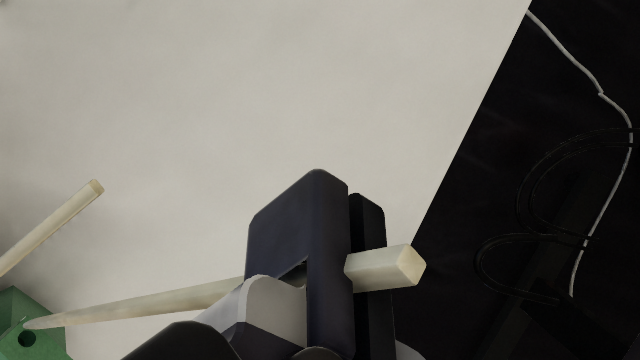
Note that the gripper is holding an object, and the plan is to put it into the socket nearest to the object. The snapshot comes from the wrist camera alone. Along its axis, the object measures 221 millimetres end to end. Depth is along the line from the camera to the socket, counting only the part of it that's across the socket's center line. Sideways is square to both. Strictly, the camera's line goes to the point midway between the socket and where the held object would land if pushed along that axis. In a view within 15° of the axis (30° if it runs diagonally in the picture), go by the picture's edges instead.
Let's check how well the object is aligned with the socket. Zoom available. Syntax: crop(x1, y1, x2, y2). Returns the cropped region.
crop(0, 260, 100, 360)
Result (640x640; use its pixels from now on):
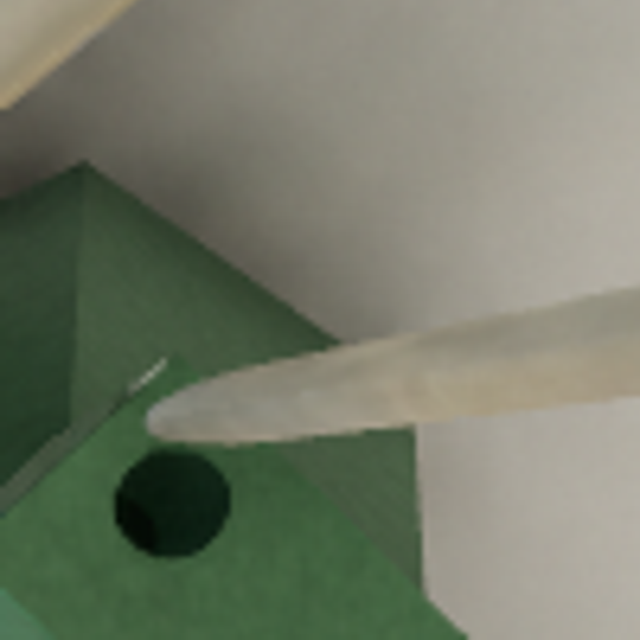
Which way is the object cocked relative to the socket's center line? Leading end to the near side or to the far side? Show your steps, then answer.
Leading end at (162, 419)
50 mm back along its center line: (402, 380)
If it were straight, that would be at (403, 269)
The difference has a component of 56.5 px to the near side
At about 18.98 px/mm, that's 56.5 / 18.98 = 3.0 mm
Its rear end leans asin(3.0 / 50) = 3° that way, so its leading end points to the far side
Answer: far side
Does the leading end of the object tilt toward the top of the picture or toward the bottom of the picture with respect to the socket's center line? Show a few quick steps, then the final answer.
Leading end at (162, 419)
50 mm back along its center line: (402, 380)
If it were straight, that would be at (403, 269)
The difference has a component of 95.1 px toward the bottom of the picture
At about 18.4 px/mm, that's 95.1 / 18.4 = 5.2 mm
Its rear end leans asin(5.2 / 50) = 6° that way, so its leading end points toward the top of the picture
Answer: up
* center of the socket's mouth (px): (172, 503)
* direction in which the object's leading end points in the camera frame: [-0.60, 0.21, 0.77]
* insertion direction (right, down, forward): [-0.59, 0.33, 0.74]
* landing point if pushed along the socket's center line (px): (161, 420)
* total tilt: 7°
